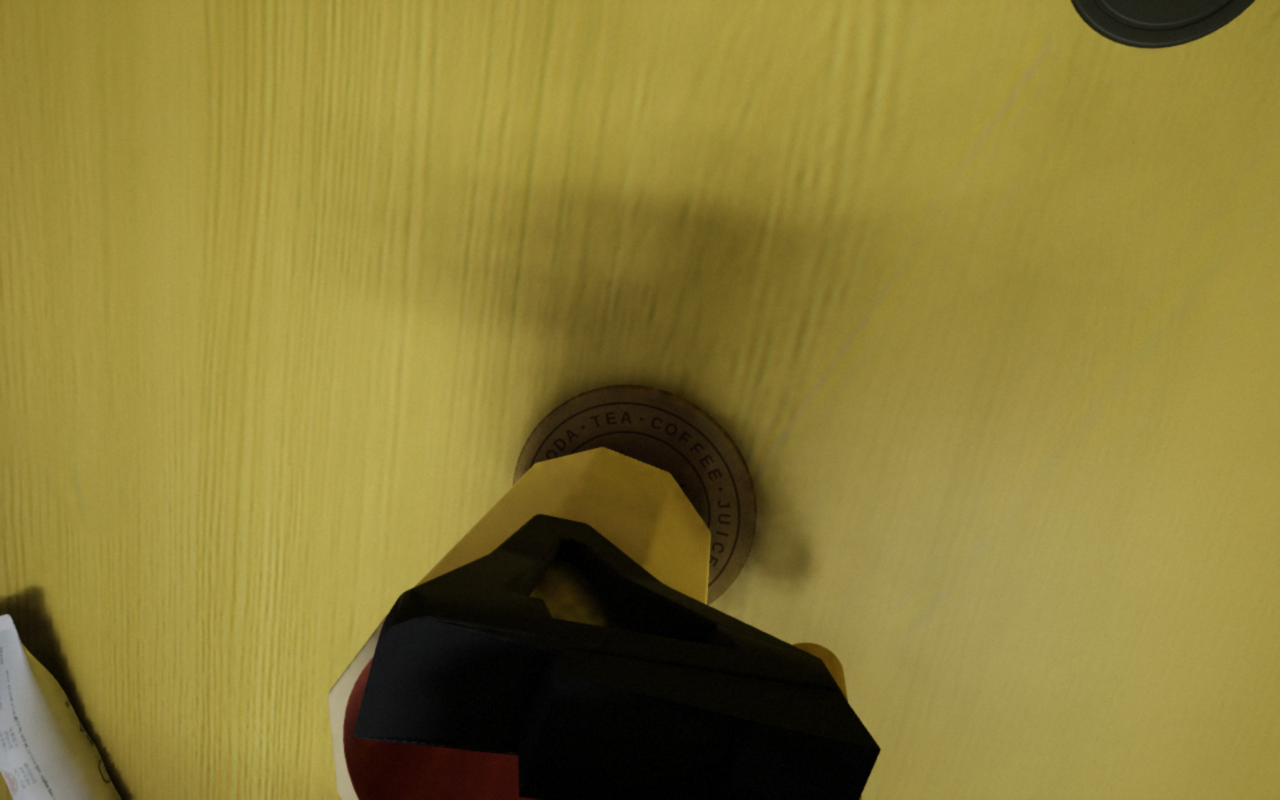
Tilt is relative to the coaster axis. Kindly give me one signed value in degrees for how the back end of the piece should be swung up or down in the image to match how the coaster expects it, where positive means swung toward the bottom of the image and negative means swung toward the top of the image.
-2°
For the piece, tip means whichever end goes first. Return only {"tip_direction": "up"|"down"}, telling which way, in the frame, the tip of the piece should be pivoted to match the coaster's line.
{"tip_direction": "down"}
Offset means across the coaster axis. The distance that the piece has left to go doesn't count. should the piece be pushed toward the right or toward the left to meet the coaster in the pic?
toward the right
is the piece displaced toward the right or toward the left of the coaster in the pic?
toward the left
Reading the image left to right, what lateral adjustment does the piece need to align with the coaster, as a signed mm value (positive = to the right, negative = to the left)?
+5.6 mm
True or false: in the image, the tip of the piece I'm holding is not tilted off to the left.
False
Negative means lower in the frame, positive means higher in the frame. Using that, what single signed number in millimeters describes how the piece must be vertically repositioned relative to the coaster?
+9.3 mm
